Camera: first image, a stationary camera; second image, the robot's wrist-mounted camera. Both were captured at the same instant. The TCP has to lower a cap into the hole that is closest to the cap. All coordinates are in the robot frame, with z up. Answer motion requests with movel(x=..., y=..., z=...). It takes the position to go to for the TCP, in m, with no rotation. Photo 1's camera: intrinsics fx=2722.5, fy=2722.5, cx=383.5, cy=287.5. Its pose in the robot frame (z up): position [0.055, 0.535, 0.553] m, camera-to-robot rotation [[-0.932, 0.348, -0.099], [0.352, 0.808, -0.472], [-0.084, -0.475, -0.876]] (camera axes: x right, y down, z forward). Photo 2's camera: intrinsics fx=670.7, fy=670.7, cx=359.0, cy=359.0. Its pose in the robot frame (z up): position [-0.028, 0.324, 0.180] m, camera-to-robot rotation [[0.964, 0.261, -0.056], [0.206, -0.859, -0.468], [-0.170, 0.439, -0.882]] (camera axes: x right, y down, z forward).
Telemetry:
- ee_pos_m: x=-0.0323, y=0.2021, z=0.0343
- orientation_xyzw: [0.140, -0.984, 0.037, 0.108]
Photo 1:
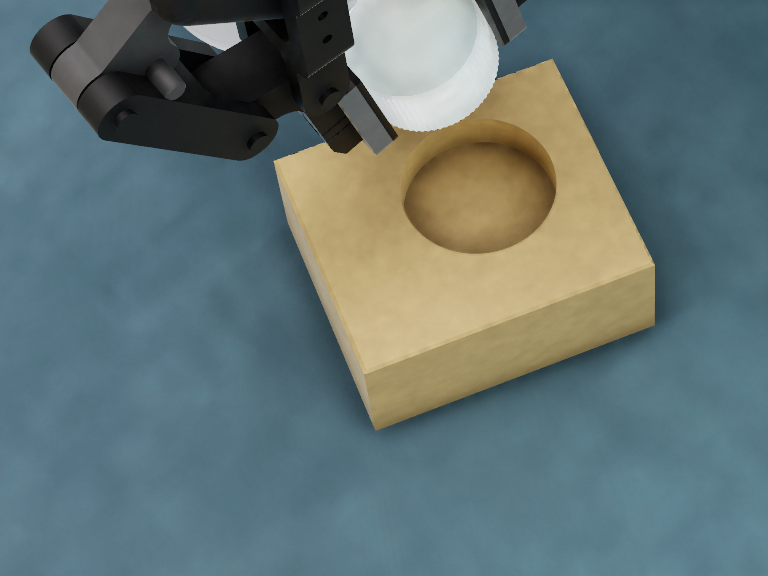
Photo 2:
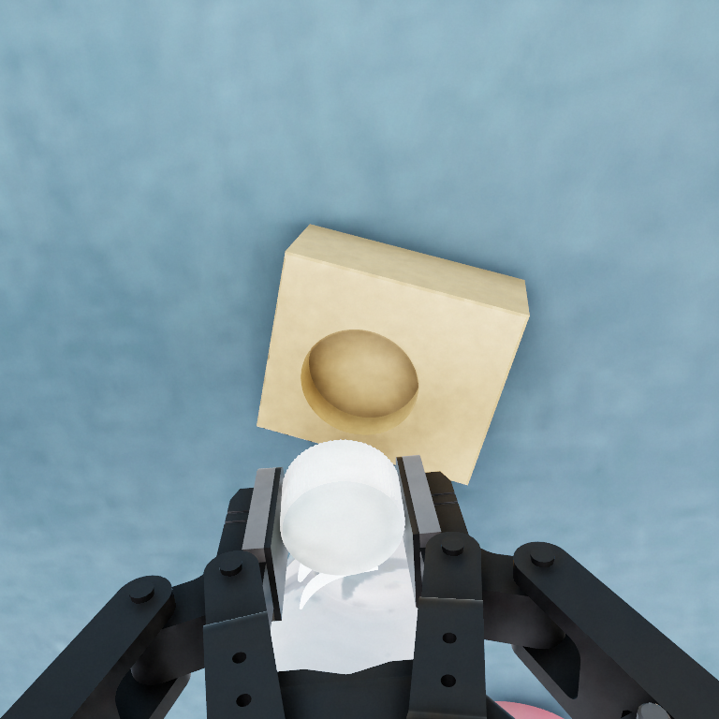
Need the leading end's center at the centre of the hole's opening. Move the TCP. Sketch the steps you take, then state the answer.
Now at x=-0.0323, y=0.2021, z=0.0343
Move by x=-0.0038, y=0.0158, z=-0.0313
x: -0.0323 - 0.0038 = -0.0361
y: 0.2021 + 0.0158 = 0.2179
z: 0.0343 - 0.0313 = 0.0030
Final answer: movel(x=-0.0361, y=0.2179, z=0.0030)
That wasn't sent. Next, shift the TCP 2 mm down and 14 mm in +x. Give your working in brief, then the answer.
Now at x=-0.0323, y=0.2021, z=0.0343
Move by x=0.0140, y=0.0000, z=-0.0020
x: -0.0323 + 0.0140 = -0.0183
y: 0.2021 + 0.0000 = 0.2021
z: 0.0343 - 0.0020 = 0.0323
Final answer: movel(x=-0.0183, y=0.2021, z=0.0323)
